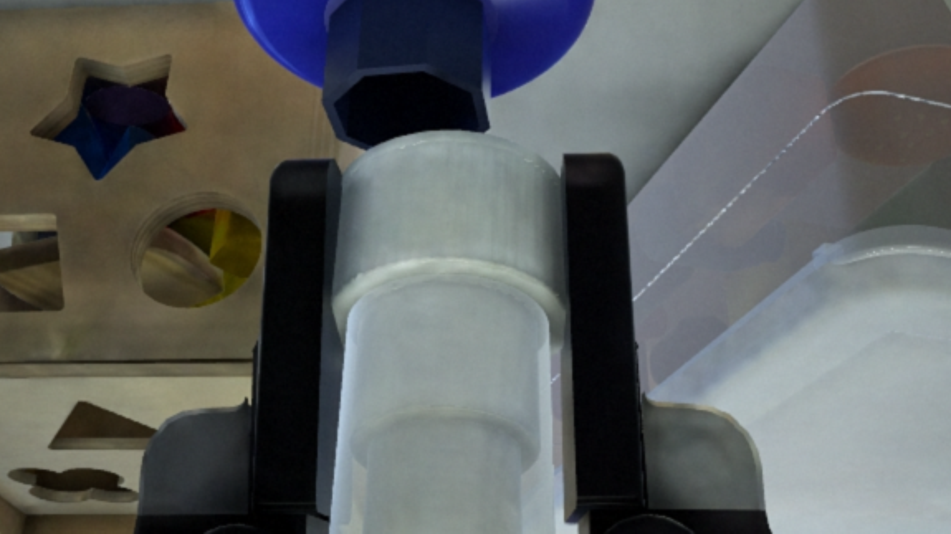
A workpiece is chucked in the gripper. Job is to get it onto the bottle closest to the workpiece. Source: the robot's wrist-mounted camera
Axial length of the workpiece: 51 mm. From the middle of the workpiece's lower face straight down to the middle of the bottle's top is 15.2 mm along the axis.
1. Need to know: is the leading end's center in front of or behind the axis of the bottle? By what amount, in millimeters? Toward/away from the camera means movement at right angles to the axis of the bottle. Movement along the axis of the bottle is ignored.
3 mm in front
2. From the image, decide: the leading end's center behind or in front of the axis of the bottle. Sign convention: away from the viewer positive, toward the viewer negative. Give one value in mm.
-3
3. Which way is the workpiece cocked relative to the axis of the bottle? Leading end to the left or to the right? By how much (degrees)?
1° right
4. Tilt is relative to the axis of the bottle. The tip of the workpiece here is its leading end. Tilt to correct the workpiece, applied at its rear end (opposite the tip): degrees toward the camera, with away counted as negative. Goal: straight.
-6°
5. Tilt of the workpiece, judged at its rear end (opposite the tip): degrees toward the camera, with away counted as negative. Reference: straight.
6°
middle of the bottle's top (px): (407, 115)
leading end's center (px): (451, 204)
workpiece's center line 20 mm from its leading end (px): (447, 351)
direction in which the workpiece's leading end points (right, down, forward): [0.02, -0.78, 0.62]
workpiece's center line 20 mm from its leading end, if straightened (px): (448, 360)
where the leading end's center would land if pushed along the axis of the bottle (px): (453, 102)
